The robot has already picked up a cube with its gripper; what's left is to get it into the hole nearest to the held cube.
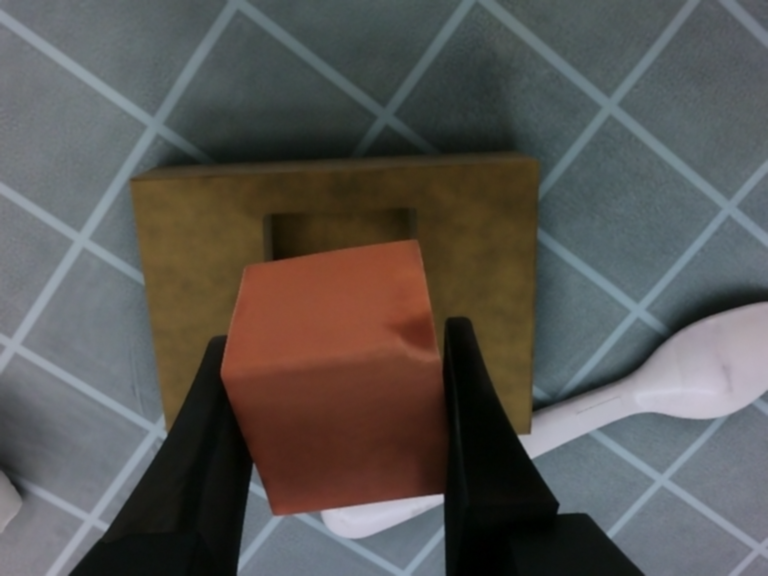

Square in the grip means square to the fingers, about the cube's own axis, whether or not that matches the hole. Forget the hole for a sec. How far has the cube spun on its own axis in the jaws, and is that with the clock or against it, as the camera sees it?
7 degrees against the clock
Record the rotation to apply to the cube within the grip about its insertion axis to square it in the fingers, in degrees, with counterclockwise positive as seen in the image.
-7°
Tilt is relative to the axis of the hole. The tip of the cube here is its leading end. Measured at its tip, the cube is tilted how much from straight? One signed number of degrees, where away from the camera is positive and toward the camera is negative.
-15°
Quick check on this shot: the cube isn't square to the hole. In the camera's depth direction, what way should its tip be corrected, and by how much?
Away from the camera, 15°
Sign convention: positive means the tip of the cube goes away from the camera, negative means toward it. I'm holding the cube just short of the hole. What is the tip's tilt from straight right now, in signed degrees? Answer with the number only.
-15
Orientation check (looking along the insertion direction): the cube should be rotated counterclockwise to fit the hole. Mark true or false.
False
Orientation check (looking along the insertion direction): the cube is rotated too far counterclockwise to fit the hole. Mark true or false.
True
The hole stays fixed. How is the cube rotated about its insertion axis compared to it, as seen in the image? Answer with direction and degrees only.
counterclockwise 7 degrees
